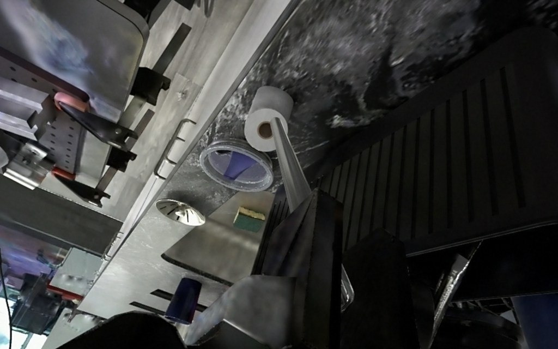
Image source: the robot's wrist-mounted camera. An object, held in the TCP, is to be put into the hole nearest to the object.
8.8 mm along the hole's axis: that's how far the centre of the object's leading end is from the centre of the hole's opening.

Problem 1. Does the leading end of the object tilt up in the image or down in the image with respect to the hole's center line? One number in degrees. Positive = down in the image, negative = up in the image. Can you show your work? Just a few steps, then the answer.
Leading end at [275, 122]
50 mm back along its center line: [280, 135]
If it were straight, that would be at [280, 133]
The difference has a component of 2.4 px down in the image
At about 1.5 px/mm, that's 2.4 / 1.5 = 1.6 mm
Its rear end leans asin(1.6 / 50) = 2° that way, so its leading end points up in the image
=> -2
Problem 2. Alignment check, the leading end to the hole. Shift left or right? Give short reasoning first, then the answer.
Leading end at [275, 122], hole at [266, 130]
Gap along the axis ≈ 8.8 mm
Pushed straight in, it lands at [275, 121]
Its miss has a component of 9.1 px right
Scale that way ≈ 1.22 px/mm
Offset = 9.1 / 1.22 = 7.5 mm
=> left
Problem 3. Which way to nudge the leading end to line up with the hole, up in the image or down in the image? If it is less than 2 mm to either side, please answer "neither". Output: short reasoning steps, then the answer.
Leading end at [275, 122], hole at [266, 130]
Gap along the axis ≈ 8.8 mm
Pushed straight in, it lands at [275, 121]
Its miss has a component of 8.8 px up in the image
Scale that way ≈ 1.22 px/mm
Offset = 8.8 / 1.22 = 7.2 mm
=> down
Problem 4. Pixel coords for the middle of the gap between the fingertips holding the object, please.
[335, 239]
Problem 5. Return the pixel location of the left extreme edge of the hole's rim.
[258, 130]
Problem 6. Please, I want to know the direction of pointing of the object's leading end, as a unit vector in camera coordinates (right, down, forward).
[-0.06, -0.31, 0.95]
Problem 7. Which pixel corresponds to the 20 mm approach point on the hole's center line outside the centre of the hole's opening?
[267, 134]
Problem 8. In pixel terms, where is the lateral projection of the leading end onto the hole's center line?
[266, 132]
